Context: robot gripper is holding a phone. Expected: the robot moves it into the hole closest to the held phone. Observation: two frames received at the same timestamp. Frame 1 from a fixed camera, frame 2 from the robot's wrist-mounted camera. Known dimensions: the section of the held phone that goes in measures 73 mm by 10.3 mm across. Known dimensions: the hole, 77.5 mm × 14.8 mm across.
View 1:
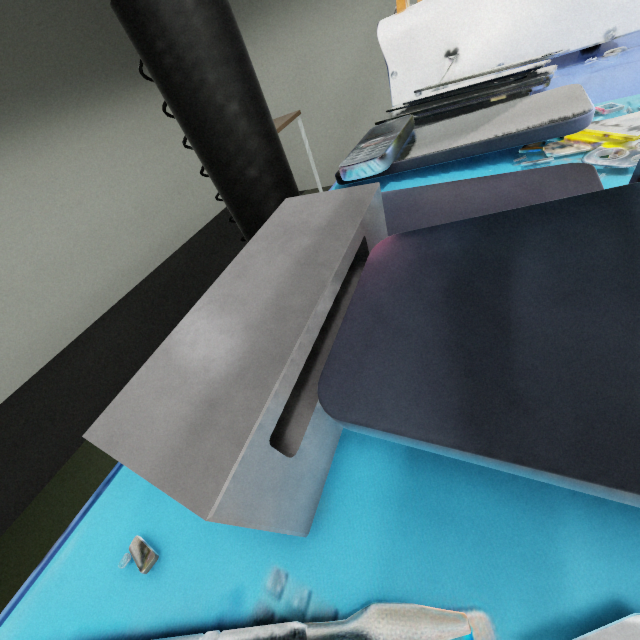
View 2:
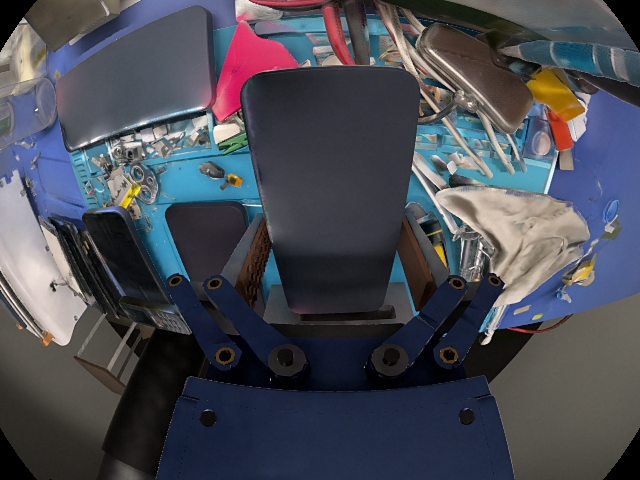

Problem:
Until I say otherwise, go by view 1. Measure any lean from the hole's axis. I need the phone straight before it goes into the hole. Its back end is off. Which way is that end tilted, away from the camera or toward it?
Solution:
Toward the camera.

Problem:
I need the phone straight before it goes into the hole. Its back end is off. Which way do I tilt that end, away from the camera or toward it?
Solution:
Away from the camera.

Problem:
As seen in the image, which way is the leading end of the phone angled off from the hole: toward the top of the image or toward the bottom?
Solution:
bottom

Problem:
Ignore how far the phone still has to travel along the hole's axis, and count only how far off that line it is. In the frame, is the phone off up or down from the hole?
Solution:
up

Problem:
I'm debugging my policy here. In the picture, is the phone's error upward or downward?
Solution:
Upward

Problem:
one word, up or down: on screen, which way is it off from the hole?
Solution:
up

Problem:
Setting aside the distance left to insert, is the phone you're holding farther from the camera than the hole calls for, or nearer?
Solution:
Farther

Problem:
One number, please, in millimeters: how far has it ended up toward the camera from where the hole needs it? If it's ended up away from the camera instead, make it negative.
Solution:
-8.5 mm
